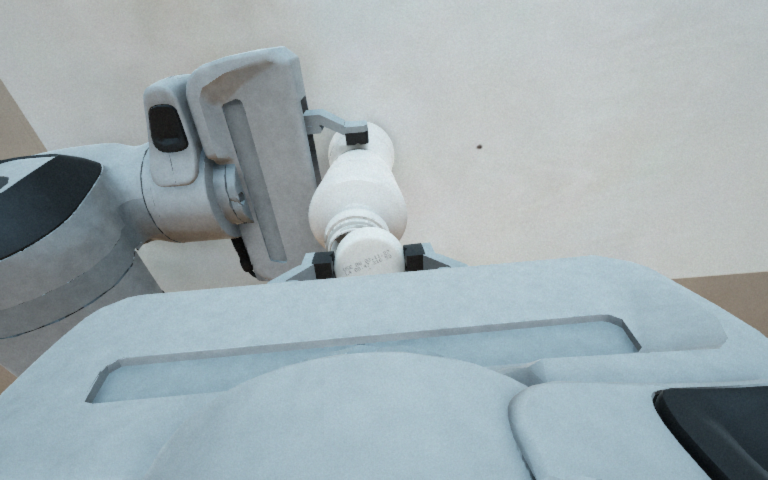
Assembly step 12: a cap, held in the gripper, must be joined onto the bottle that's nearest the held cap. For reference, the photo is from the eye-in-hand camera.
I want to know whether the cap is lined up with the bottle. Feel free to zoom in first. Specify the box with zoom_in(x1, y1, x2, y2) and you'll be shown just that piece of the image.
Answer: zoom_in(290, 190, 440, 340)
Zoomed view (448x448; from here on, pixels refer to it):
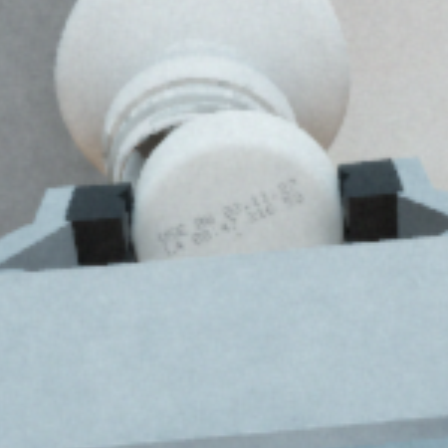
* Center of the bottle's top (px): (199, 190)
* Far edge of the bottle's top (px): (198, 257)
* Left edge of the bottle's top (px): (111, 188)
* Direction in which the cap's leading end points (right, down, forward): [-0.05, -0.37, 0.93]
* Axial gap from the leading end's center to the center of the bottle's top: 6.0 mm
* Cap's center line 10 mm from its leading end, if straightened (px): (239, 239)
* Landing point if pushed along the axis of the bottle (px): (238, 187)
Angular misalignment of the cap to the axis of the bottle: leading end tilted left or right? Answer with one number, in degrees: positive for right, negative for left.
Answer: 0
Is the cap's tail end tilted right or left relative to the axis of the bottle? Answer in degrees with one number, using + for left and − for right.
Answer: 0
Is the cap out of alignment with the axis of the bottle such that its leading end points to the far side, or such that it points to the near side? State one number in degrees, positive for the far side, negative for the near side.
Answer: 11
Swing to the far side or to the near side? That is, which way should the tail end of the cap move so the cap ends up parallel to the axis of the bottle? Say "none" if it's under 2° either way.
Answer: Far side
